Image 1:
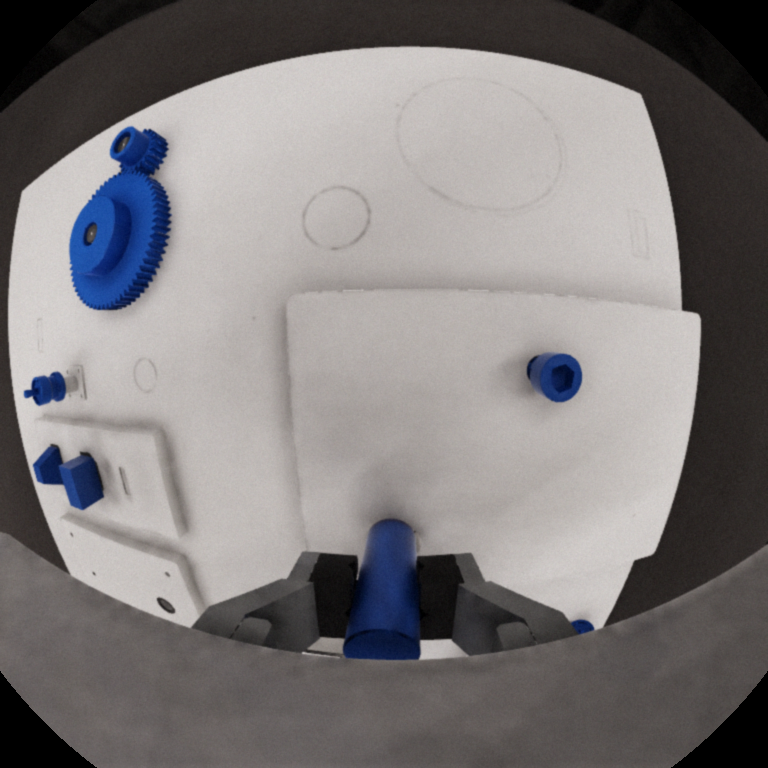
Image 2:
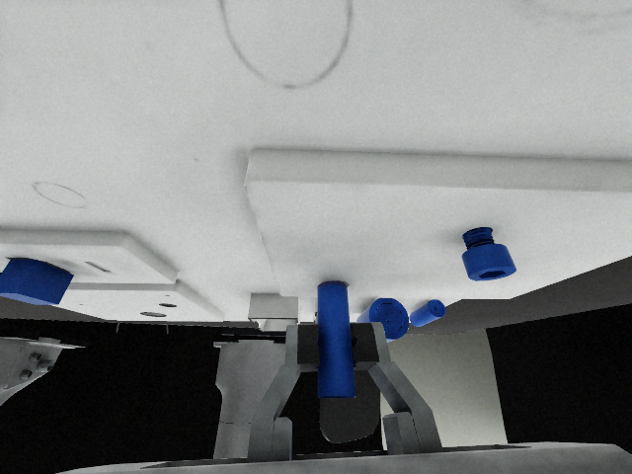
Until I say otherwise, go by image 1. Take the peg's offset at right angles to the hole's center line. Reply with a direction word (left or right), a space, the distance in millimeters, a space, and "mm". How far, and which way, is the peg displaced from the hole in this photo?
left 1.7 mm

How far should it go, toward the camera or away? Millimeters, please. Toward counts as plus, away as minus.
-3.4 mm

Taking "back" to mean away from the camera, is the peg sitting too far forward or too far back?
too far forward

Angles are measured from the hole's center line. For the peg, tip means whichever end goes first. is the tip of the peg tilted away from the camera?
yes

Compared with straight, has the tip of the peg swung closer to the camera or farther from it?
farther

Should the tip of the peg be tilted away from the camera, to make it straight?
No
